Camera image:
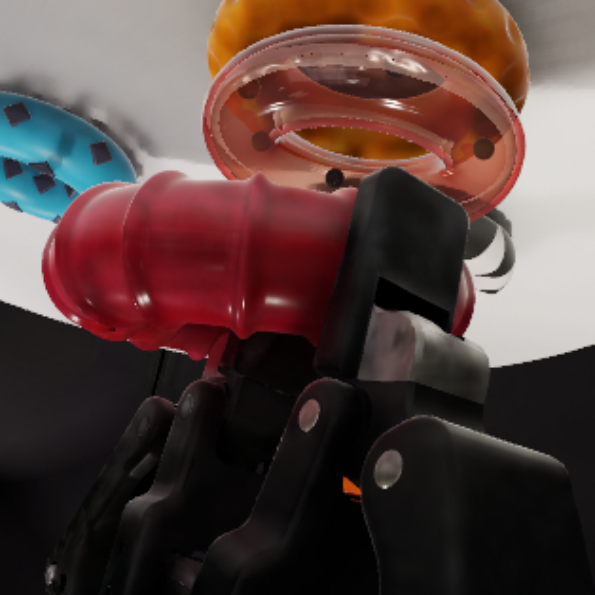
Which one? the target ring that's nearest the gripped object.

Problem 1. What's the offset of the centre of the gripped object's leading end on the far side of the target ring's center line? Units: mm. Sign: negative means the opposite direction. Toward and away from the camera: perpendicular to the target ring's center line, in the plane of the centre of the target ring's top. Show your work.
Leading end at [263, 228], target ring at [354, 185]
Gap along the axis ≈ 16.6 mm
Pushed straight on, it lands at [278, 166]
Its miss has a component of 4.7 px towards the camera
Scale that way ≈ 1.76 px/mm
Offset = 4.7 / 1.76 = 2.7 mm
Final answer: -2.7
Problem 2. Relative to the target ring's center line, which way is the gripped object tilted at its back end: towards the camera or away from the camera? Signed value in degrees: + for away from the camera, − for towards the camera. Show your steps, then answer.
Leading end at [263, 228]
20 mm back along its center line: [254, 312]
If it were straight, that would be at [245, 309]
The difference has a component of 1.5 px away from the camera
At about 1.02 px/mm, that's 1.5 / 1.02 = 1.5 mm
Its back end leans asin(1.5 / 20) = 4° that way, so its leading end points towards the camera
Final answer: 4
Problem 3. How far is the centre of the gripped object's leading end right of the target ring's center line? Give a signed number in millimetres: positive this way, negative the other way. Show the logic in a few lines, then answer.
Leading end at [263, 228], target ring at [354, 185]
Gap along the axis ≈ 16.6 mm
Pushed straight on, it lands at [278, 166]
Its miss has a component of 79.1 px left
Scale that way ≈ 4.07 px/mm
Offset = 79.1 / 4.07 = 19.4 mm
Final answer: -19.4
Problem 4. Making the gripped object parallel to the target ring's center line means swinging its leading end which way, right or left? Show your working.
Leading end at [263, 228]
20 mm back along its center line: [254, 312]
If it were straight, that would be at [245, 309]
The difference has a component of 9.1 px right
At about 4.48 px/mm, that's 9.1 / 4.48 = 2.0 mm
Its back end leans asin(2.0 / 20) = 6° that way, so its leading end points left
Final answer: right
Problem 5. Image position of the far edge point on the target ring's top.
[338, 234]
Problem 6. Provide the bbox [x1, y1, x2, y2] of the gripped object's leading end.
[94, 163, 436, 269]
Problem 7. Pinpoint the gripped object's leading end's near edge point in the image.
[264, 164]
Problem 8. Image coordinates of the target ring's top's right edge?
[492, 209]
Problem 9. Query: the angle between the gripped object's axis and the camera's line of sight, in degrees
74 deg
